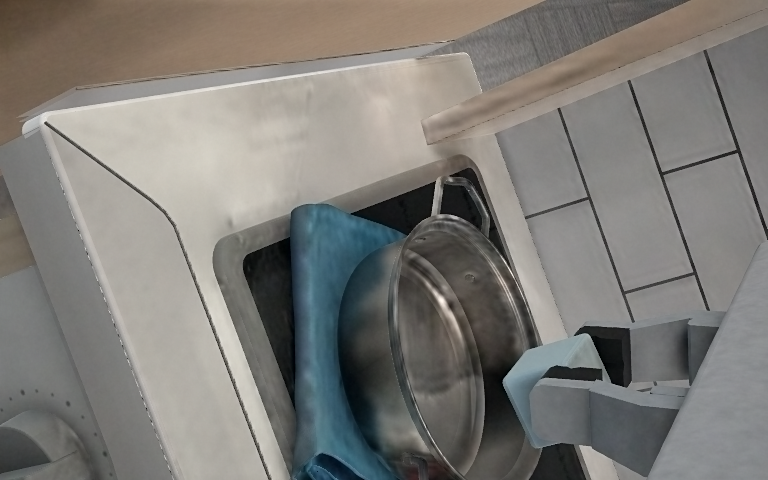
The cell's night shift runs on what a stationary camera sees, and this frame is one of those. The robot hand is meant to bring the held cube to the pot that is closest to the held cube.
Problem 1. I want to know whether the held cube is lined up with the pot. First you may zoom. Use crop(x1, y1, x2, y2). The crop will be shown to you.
crop(160, 90, 550, 480)
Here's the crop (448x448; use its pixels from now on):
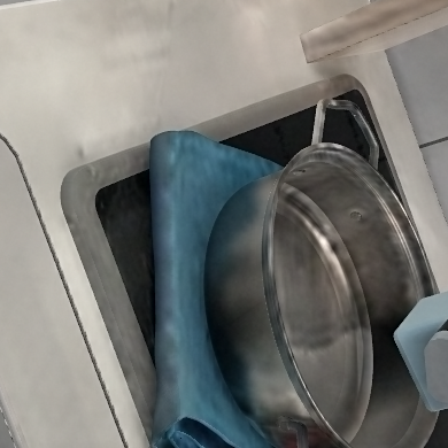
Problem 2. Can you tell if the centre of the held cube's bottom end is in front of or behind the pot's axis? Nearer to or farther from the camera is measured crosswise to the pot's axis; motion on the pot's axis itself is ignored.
in front
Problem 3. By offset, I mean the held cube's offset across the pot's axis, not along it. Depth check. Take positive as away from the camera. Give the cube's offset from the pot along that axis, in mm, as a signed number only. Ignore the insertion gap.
-28
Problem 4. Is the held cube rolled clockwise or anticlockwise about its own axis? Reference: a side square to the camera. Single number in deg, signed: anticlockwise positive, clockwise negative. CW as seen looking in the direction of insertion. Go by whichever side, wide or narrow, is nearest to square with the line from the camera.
+20
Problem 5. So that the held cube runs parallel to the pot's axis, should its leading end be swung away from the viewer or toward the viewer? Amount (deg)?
0°
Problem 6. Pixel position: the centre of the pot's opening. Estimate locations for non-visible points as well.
(364, 300)
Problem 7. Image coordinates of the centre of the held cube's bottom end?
(422, 355)
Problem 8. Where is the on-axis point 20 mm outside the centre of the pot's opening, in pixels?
(421, 286)
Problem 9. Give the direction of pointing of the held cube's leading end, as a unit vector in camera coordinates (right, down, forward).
[-0.79, 0.30, 0.53]
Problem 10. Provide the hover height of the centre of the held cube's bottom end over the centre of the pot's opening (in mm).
29
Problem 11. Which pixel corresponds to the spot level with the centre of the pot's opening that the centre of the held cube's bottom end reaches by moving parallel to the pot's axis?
(332, 374)
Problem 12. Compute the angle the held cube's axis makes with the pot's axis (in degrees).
2
